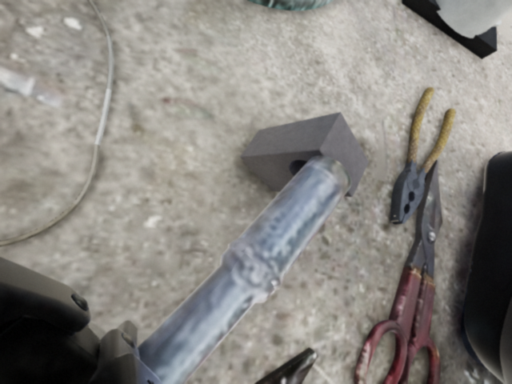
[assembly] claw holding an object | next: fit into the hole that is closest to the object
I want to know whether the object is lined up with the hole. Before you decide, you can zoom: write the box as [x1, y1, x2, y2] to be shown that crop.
[190, 94, 480, 384]
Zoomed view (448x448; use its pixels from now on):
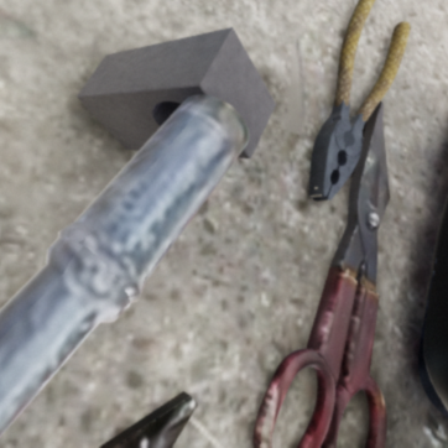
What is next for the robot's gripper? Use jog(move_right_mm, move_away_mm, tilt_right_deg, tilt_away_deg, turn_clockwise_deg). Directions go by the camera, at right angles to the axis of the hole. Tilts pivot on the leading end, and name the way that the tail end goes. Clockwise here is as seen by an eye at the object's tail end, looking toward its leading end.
jog(-10.6, 16.9, 9, 8, 0)
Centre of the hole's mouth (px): (183, 124)
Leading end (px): (212, 125)
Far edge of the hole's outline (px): (176, 139)
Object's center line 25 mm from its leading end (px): (178, 167)
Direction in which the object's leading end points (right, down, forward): [0.62, -0.65, 0.44]
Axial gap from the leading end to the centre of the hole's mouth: 3.8 mm
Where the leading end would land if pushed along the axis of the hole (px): (216, 117)
